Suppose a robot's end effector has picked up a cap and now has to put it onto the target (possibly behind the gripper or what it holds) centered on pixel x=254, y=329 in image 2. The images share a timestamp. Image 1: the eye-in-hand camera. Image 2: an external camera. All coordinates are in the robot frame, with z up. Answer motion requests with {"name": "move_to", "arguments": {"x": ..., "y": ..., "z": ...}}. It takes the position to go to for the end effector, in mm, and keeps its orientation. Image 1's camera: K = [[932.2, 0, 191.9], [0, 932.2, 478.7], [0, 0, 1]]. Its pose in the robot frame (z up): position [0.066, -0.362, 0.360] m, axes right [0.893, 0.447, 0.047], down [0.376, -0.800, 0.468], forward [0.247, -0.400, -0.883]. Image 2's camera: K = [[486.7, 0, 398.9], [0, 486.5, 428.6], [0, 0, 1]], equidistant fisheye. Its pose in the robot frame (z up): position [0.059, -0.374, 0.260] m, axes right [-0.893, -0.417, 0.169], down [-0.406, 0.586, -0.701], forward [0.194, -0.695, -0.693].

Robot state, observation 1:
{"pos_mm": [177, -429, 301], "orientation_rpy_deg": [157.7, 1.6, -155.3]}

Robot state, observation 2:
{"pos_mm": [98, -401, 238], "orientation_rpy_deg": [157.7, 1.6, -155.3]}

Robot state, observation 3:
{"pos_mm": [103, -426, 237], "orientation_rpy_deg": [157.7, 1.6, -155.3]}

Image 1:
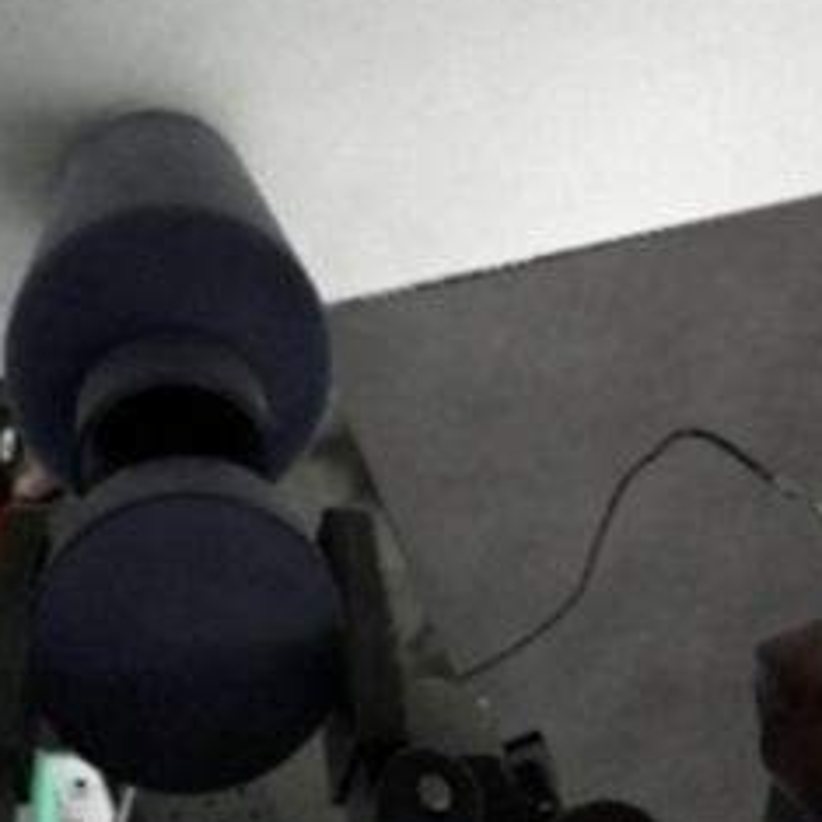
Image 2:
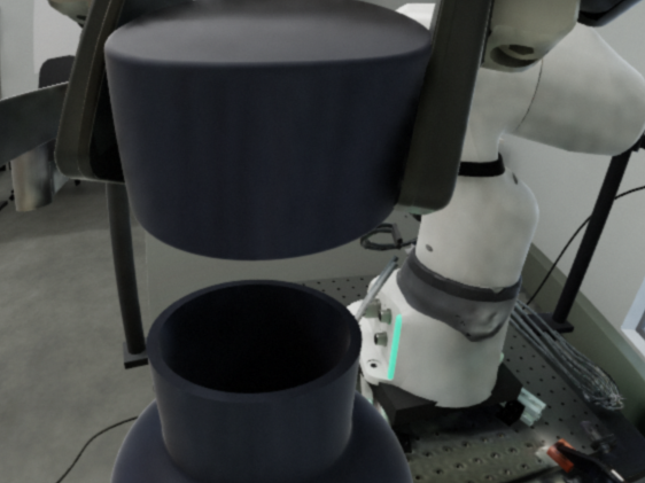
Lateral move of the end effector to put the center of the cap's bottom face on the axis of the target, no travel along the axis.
{"name": "move_to", "arguments": {"x": 99, "y": -419, "z": 237}}

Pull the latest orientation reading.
[157.7, 1.6, -155.3]
